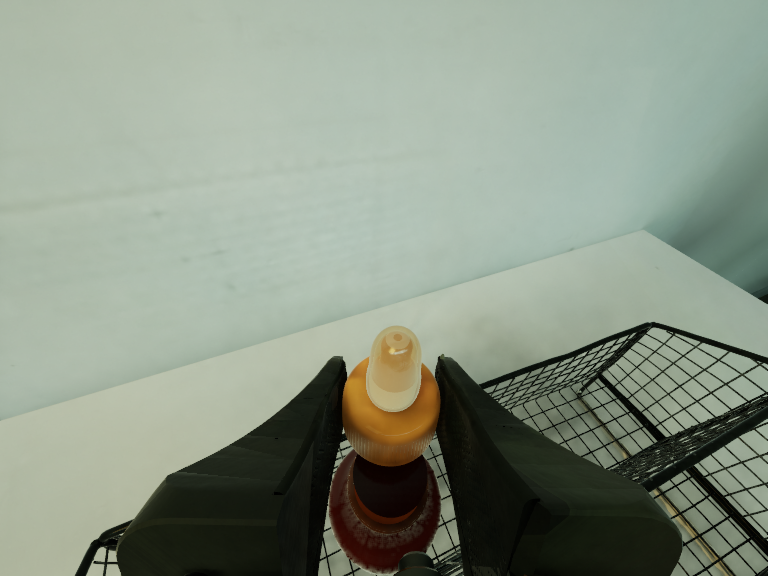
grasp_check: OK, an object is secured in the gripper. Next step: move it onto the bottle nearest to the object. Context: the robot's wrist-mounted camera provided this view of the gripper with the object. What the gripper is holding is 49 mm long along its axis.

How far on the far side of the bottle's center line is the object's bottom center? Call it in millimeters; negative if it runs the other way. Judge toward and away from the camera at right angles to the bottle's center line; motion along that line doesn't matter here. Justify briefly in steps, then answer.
Bottom at (389, 414), bottle at (390, 471)
Gap along the axis ≈ 6.6 mm
Pushed straight on, it lands at (388, 421)
Its miss has a component of 48.9 px to the far side
Scale that way ≈ 3.09 px/mm
Offset = 48.9 / 3.09 = 15.8 mm
=> +15.8

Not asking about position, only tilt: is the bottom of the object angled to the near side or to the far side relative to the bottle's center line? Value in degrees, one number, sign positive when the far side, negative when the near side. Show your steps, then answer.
If it were straight, the object would be seen about 21° from end-on
It's seen about 22° from end-on
Its tail end leans 22 - 21 = 1° to the far side, so its bottom points to the near side
=> -1
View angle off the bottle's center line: 13 degrees
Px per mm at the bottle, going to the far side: 3.4
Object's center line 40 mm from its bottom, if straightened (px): (394, 354)
